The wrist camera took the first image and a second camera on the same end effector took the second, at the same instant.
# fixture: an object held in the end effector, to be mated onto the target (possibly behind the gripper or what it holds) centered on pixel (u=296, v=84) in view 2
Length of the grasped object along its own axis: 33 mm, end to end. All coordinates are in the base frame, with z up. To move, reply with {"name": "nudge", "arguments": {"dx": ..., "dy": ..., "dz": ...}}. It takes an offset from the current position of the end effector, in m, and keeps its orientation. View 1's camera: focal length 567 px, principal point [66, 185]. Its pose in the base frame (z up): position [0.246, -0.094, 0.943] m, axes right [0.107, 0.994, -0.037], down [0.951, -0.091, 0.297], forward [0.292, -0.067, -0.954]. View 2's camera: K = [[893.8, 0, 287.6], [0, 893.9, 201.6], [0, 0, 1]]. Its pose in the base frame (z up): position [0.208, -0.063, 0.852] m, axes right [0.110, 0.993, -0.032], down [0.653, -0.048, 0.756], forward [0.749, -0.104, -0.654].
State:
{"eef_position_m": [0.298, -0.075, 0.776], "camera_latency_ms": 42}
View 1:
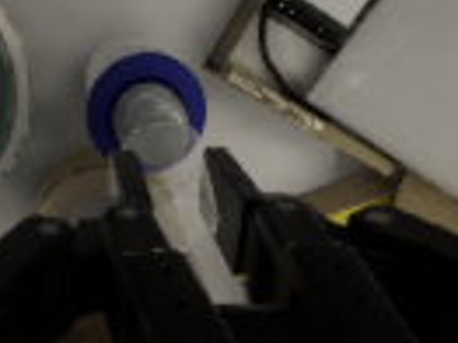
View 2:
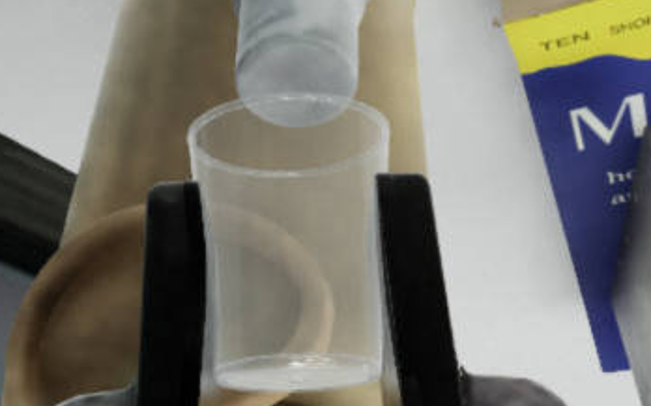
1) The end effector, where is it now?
[0.298, -0.075, 0.776]

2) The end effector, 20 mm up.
{"name": "nudge", "arguments": {"dx": 0.000, "dy": 0.000, "dz": 0.020}}

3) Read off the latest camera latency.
42 ms
